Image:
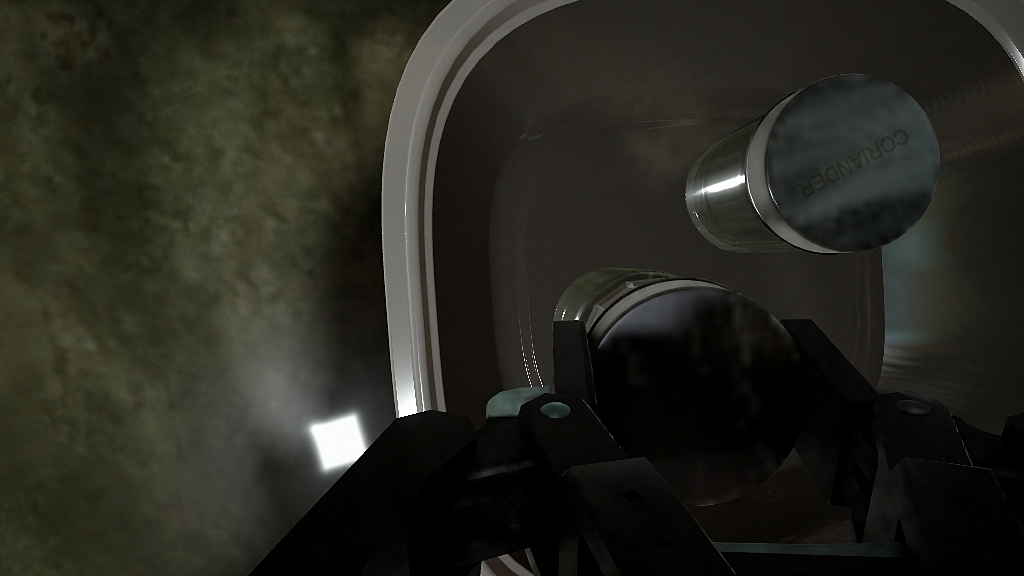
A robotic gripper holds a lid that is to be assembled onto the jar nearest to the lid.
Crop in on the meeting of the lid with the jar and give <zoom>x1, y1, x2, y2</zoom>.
<zoom>540, 266, 850, 576</zoom>
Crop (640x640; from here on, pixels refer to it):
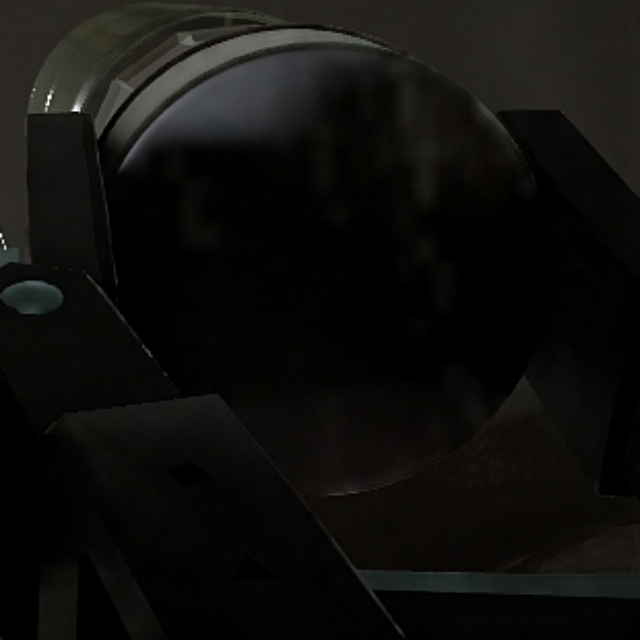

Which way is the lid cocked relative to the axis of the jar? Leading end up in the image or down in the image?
Up

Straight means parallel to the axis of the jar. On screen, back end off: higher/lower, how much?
Lower, 4°

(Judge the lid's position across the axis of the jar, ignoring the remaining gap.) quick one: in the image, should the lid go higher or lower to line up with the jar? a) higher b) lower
a

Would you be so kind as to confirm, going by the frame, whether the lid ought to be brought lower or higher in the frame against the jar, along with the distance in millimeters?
Higher, 2.4 mm

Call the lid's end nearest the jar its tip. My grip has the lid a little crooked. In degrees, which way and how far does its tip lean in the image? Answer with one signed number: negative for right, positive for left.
-3°

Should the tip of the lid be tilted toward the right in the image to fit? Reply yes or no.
no

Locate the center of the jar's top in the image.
(246, 182)

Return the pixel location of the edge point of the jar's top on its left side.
(89, 182)

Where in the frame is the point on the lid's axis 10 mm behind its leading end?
(310, 263)

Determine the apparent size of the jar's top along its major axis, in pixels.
312 px

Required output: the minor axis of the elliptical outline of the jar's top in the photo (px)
304 px

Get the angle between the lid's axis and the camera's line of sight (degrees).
16°

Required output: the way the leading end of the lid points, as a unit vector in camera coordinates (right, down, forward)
[0.03, -0.10, 0.99]

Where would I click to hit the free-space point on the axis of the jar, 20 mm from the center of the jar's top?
(285, 204)

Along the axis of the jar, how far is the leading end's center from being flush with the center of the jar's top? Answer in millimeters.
Hard to tell when looking along the axis: about 18 to 39 mm. A look from the side would settle it.

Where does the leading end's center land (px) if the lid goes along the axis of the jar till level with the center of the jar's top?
(233, 202)

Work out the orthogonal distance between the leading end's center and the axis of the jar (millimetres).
2.9 mm
